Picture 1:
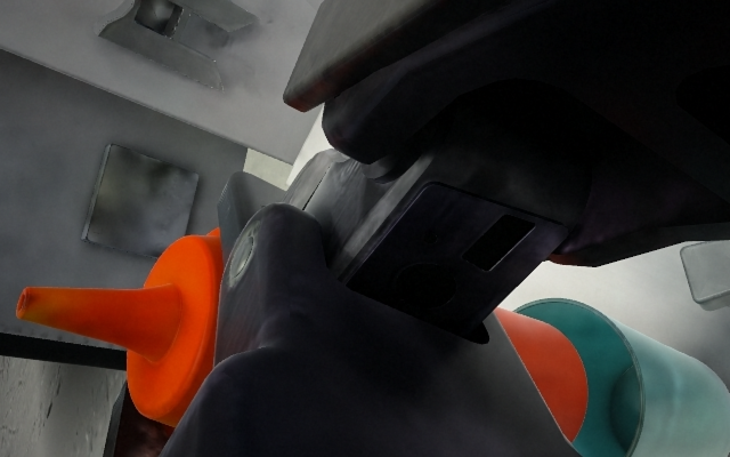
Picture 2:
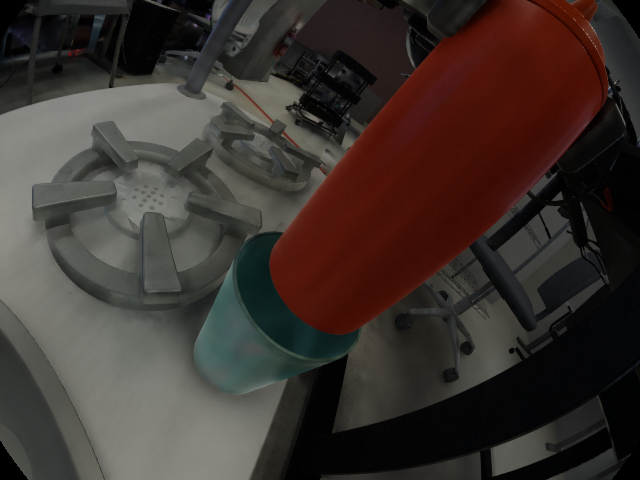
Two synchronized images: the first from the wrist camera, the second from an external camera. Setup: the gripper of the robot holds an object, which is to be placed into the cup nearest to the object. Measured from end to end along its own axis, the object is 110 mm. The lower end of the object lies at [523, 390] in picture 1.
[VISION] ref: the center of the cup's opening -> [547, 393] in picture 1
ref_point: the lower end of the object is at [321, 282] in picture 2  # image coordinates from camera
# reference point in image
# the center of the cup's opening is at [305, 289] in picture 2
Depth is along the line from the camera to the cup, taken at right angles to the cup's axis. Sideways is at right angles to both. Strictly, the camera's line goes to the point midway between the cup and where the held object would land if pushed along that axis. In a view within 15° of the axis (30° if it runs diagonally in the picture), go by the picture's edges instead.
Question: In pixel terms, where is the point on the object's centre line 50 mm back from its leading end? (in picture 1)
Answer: [369, 361]

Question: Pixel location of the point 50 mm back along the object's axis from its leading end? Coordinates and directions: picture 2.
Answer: [455, 148]

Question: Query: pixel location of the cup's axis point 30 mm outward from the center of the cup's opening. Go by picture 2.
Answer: [371, 224]

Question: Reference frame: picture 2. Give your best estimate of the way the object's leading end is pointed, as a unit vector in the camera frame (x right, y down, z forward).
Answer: [-0.57, 0.63, 0.52]

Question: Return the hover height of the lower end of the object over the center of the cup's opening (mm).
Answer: 7 mm

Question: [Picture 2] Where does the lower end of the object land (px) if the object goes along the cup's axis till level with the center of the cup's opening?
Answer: [307, 294]

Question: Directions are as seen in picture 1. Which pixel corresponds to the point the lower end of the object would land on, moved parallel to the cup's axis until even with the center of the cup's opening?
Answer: [540, 393]

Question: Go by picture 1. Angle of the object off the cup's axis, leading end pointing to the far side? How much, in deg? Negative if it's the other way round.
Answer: -0.3

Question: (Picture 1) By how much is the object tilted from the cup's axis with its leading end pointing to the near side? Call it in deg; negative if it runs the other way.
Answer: 0.3

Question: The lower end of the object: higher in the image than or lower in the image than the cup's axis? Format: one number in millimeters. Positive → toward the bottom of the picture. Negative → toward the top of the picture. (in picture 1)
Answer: 0

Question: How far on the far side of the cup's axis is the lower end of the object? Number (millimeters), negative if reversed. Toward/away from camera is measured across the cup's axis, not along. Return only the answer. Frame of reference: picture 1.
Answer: 2

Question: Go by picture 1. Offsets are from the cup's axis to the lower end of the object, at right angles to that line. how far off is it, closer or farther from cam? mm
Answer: farther, 2 mm

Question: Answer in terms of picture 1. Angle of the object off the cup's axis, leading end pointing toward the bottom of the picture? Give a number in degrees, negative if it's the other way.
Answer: 0.5

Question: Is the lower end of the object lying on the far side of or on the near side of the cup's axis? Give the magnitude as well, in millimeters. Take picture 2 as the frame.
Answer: near side, 1 mm
